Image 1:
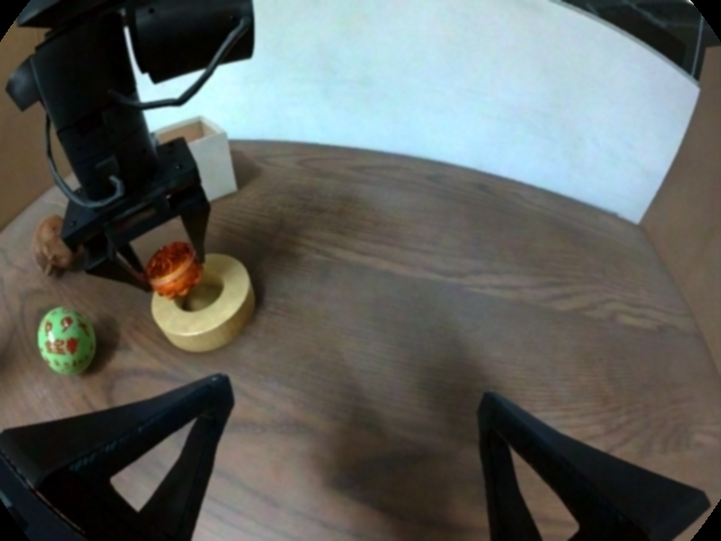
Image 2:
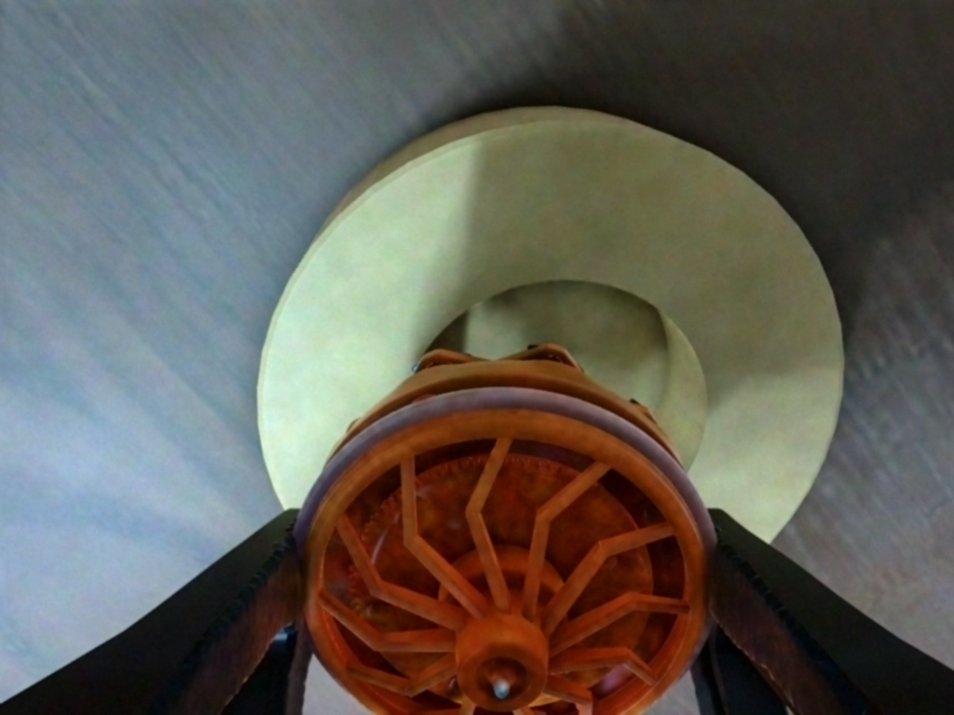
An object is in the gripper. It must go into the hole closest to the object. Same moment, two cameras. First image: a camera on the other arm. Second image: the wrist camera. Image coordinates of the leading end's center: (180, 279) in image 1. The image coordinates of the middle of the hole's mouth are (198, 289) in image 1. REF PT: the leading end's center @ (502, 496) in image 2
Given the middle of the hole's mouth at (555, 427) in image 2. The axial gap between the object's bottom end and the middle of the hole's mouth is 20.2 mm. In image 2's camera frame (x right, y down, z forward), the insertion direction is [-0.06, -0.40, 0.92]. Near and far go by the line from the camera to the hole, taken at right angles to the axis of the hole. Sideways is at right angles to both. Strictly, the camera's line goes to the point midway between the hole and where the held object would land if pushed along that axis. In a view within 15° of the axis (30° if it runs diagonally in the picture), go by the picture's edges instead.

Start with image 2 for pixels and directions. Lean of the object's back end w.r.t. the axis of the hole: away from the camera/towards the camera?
towards
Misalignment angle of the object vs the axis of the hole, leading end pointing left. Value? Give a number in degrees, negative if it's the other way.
-5
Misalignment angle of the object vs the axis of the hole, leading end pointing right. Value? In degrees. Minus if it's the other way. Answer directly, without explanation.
5
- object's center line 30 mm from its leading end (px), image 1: (165, 254)
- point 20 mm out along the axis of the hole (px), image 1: (191, 274)
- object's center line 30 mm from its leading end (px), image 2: (501, 639)
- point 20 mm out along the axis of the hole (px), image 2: (576, 492)
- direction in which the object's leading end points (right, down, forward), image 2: [0.04, -0.34, 0.94]
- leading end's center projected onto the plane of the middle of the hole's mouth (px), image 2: (492, 429)
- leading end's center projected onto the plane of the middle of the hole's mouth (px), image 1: (188, 294)
